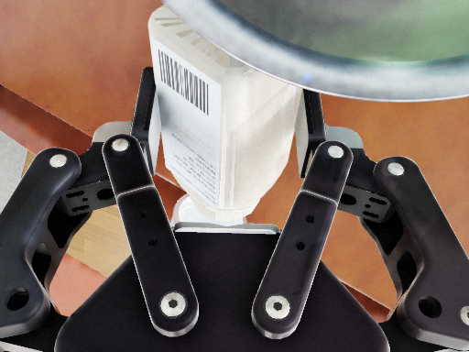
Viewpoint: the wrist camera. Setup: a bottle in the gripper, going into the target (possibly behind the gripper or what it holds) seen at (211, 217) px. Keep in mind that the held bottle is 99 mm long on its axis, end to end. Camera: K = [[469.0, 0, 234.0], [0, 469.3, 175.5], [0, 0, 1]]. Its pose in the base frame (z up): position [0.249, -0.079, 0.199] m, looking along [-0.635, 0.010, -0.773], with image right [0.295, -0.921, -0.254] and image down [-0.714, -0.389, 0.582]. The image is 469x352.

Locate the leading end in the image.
(225, 191)

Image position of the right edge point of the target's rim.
(242, 230)

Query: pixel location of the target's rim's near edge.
(201, 241)

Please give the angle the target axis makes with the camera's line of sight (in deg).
45

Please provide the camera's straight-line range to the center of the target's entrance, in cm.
25.1 cm

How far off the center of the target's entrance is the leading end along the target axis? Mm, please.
24.5 mm

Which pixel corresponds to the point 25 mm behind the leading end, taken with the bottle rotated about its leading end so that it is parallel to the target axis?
(240, 153)

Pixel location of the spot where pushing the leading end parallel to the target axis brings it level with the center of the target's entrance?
(211, 223)

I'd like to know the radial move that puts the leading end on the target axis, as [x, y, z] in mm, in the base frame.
[0.0, 1.5, -3.9]

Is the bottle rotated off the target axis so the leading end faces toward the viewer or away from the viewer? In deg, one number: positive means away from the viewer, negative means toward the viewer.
15

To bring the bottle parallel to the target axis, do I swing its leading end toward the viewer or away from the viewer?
Toward

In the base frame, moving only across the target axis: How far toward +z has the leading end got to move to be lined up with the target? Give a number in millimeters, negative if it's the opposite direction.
-3.9

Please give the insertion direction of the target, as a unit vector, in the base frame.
[-1.00, 0.00, 0.00]

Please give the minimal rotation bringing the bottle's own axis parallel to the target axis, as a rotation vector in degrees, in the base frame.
[0, 15, -11]

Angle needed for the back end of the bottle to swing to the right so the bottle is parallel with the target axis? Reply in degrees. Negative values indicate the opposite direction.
11

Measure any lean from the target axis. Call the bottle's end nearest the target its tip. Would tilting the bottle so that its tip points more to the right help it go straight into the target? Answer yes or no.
no

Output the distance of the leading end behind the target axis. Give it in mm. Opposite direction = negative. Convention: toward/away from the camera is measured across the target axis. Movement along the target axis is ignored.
-3.9
